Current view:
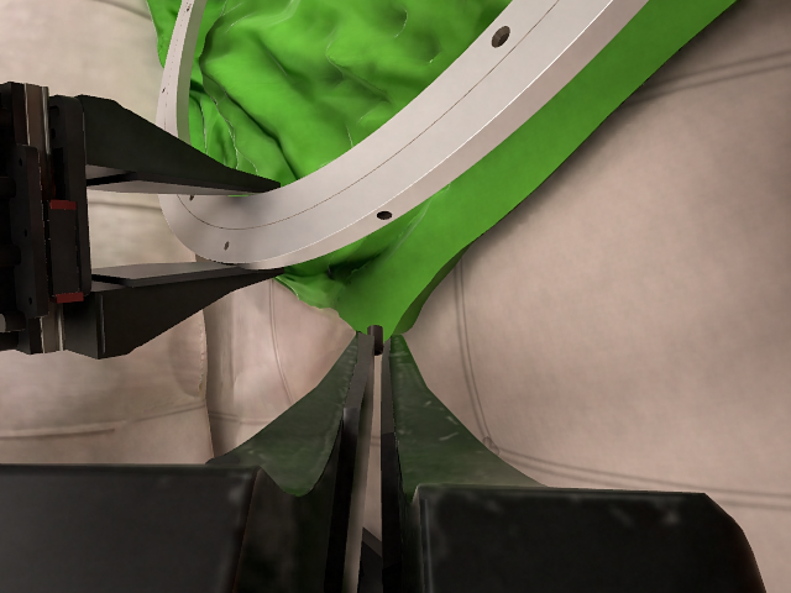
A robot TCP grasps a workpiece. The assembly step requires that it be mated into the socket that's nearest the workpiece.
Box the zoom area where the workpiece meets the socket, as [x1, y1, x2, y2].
[290, 180, 490, 380]
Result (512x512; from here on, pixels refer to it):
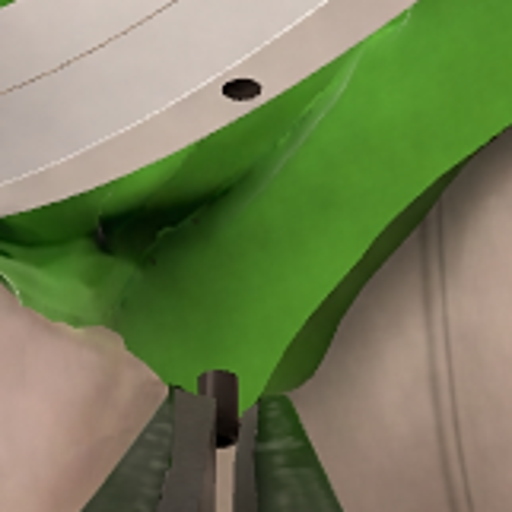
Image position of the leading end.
(218, 378)
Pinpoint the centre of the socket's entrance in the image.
(242, 89)
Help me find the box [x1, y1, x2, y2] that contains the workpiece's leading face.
[198, 369, 237, 387]
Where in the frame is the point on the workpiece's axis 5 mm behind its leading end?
(218, 422)
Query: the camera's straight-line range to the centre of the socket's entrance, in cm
16.8 cm
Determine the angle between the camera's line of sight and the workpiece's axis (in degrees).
64 deg
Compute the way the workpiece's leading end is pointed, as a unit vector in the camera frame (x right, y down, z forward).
[-0.03, -0.87, 0.49]
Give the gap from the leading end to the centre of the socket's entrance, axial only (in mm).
32.8 mm
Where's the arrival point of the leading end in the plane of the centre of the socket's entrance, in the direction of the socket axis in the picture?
(212, 111)
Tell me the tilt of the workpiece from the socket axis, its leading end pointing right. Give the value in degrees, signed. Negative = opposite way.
0
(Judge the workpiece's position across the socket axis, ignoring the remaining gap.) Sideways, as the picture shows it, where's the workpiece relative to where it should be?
Too far left
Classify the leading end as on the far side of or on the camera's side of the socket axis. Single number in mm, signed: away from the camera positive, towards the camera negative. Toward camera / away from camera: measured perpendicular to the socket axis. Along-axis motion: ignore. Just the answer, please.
+4.4
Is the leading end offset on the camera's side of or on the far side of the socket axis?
Far side
